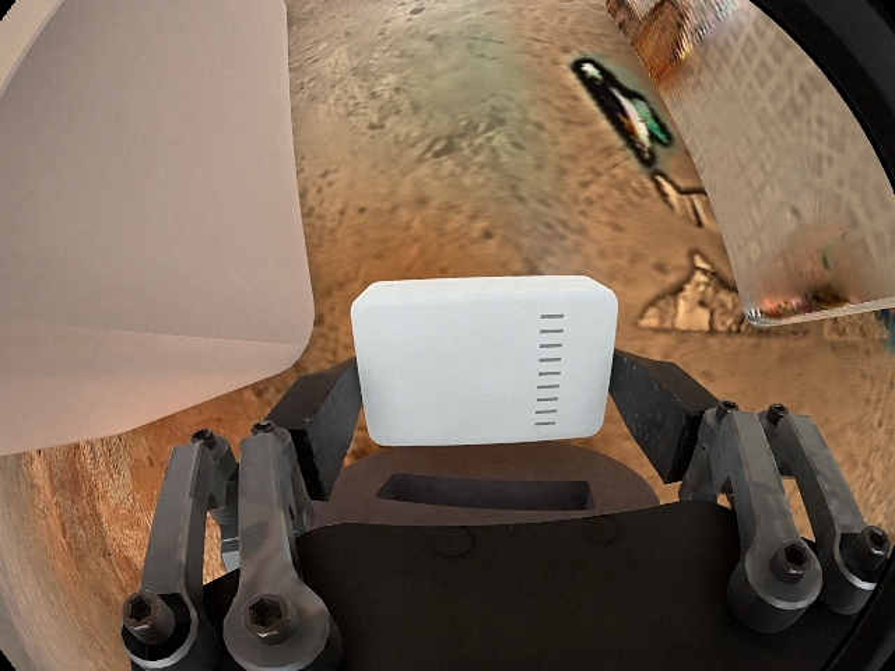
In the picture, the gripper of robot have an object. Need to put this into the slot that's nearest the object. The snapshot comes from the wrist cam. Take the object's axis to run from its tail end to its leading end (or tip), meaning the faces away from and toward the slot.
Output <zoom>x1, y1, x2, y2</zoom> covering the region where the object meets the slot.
<zoom>210, 230, 650, 670</zoom>
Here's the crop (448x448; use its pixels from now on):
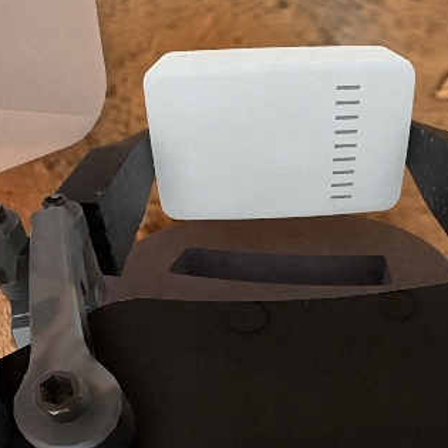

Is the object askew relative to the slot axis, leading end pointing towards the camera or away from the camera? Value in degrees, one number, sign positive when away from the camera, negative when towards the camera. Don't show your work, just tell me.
15

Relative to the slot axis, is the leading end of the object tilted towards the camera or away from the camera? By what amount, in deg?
away, 15°

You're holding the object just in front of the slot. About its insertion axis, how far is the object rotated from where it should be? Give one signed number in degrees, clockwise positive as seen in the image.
-11°

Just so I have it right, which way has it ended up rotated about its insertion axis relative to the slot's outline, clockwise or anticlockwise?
Anticlockwise
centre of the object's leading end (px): [280, 201]
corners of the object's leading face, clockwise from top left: [178, 188], [376, 180], [393, 211], [167, 221]
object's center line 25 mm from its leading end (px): [280, 136]
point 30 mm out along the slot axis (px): [279, 192]
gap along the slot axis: 26.7 mm
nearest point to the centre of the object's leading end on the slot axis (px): [279, 201]
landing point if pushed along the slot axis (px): [280, 268]
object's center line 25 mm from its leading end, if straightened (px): [280, 130]
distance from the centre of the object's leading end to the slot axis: 0.7 mm
